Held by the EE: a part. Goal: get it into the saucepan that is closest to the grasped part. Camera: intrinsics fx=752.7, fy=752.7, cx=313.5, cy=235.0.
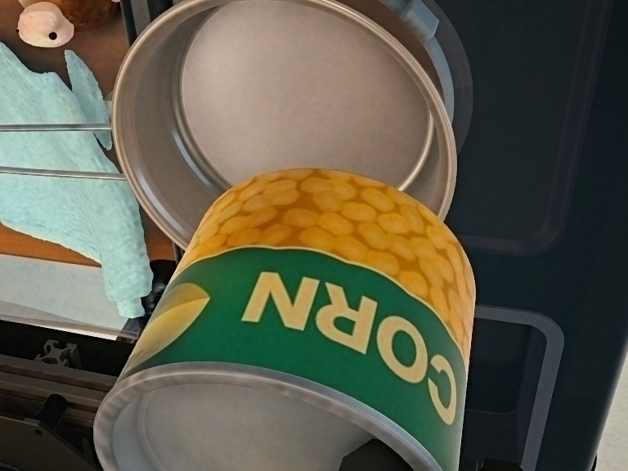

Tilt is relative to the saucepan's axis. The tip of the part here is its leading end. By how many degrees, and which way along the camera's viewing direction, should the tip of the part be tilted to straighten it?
4° away from the camera
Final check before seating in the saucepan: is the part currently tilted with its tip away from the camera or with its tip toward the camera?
It is tilted with its tip 4° toward the camera.
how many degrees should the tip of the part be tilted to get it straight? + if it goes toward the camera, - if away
-4°
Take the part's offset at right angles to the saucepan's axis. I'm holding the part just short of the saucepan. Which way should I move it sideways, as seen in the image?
Left.
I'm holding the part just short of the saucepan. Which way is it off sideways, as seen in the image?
Right.
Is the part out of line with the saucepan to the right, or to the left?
right
